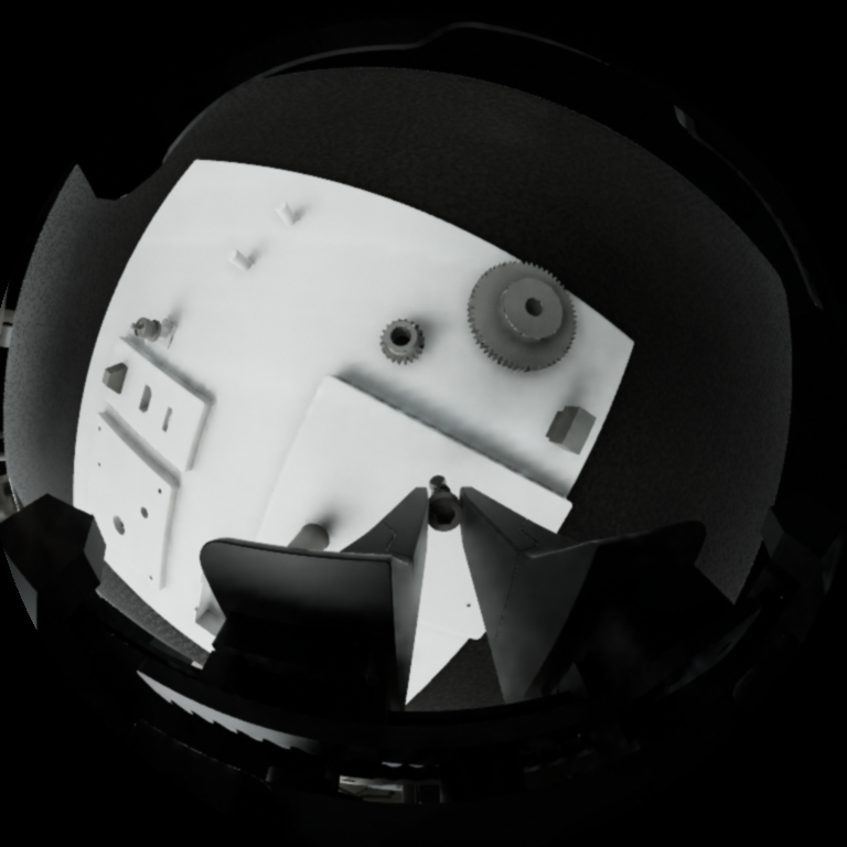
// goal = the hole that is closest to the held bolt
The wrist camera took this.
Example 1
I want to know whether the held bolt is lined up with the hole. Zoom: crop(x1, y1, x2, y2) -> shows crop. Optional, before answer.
crop(400, 440, 520, 560)
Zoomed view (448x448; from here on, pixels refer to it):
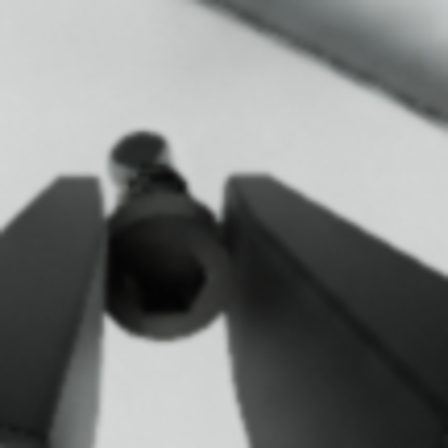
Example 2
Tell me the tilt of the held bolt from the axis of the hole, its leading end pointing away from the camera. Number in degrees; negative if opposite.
2
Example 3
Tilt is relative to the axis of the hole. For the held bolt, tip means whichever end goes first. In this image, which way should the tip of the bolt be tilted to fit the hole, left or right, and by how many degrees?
Left, 2 degrees
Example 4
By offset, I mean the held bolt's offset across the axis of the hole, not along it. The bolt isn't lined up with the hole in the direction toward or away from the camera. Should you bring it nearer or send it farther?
Farther
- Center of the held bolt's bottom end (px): (153, 196)
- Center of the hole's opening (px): (143, 164)
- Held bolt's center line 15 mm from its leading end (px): (159, 235)
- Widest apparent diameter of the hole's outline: 68 px
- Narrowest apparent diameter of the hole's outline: 64 px
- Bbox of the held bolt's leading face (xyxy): [117, 161, 189, 229]
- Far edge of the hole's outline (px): (152, 195)
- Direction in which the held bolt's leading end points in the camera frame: [0.02, -0.05, 1.00]
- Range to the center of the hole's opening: 15.1 cm
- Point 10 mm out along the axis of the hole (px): (149, 185)
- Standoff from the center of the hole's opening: 20.3 mm
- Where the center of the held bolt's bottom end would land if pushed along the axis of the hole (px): (139, 151)
